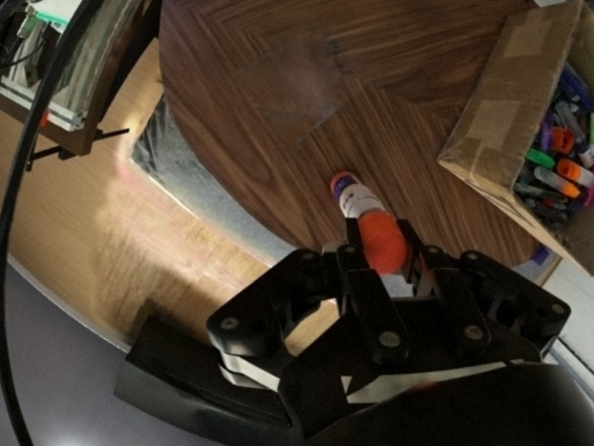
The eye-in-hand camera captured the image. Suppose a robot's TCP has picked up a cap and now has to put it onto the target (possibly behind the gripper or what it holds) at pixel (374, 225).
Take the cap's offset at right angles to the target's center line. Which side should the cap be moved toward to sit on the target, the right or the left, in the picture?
right
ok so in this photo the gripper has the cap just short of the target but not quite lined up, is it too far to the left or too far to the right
too far to the left
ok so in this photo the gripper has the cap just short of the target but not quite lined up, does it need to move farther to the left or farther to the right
farther to the right
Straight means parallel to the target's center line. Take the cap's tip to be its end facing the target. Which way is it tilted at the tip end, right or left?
right
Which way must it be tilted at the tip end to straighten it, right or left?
left
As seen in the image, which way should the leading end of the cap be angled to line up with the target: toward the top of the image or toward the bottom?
bottom
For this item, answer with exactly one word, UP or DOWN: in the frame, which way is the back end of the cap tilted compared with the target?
DOWN
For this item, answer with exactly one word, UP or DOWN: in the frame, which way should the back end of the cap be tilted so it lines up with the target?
UP
